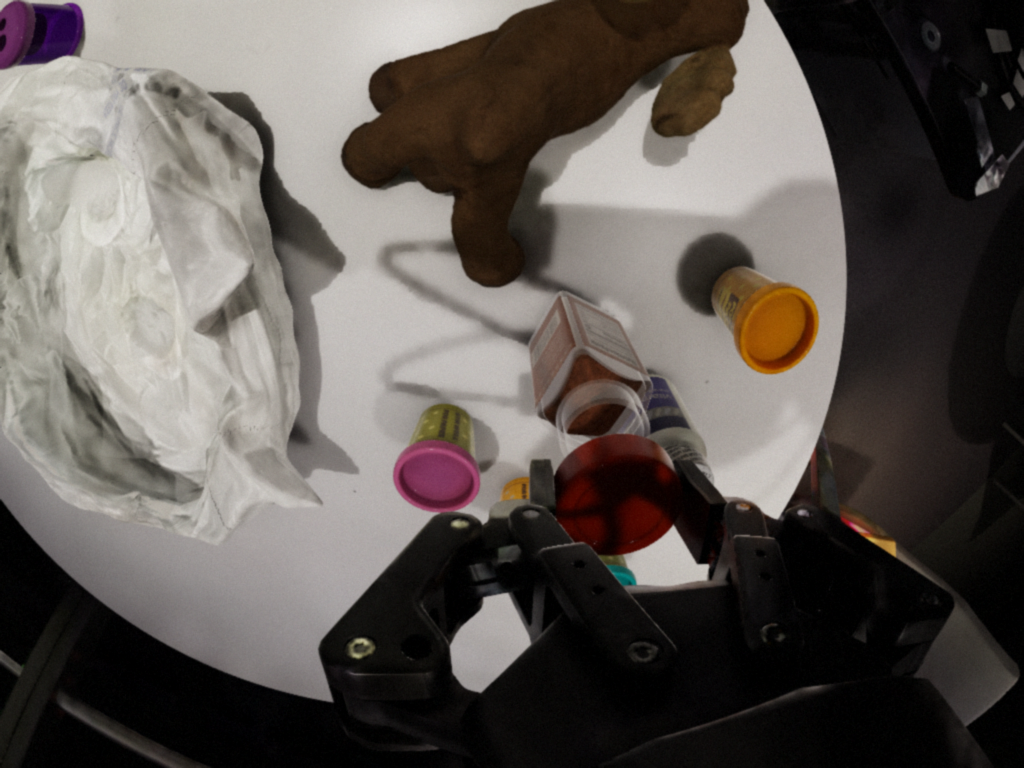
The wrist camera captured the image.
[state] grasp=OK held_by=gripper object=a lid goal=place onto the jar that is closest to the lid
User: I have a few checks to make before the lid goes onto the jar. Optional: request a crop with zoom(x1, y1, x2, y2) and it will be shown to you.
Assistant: zoom(480, 340, 720, 580)
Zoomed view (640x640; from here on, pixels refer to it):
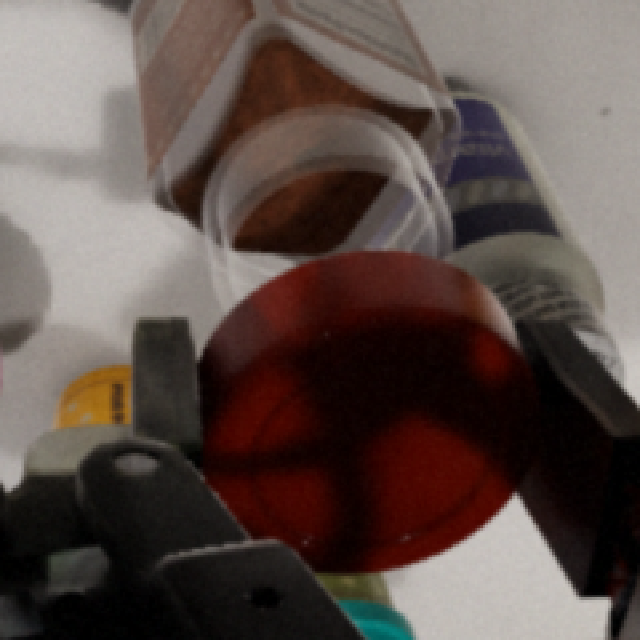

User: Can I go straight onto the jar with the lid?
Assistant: No. Swing the lid's rear end 4.8 degrees further from the camera, pivoting on its leading end. Move the lid 1.8 mm to the right and 3.3 mm further from the camera. Then guide it straight on.

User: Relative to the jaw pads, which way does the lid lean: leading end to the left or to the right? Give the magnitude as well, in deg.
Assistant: 0.0 degrees

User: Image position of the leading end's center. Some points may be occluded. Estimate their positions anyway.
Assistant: (357, 390)

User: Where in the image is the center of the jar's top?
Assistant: (334, 261)

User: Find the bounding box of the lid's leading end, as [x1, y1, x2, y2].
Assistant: [191, 248, 518, 510]

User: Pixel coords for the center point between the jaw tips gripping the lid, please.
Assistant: (346, 376)

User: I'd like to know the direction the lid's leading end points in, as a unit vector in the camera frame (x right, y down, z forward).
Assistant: [0.02, -0.44, 0.90]

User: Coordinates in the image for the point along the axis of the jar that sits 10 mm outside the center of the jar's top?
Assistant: (346, 301)

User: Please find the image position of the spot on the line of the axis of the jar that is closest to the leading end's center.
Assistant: (374, 403)

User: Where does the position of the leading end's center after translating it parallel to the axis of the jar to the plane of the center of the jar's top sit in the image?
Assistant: (319, 248)

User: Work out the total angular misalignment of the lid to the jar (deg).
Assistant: 4.8 degrees

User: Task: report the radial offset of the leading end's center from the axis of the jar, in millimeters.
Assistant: 3.7 mm
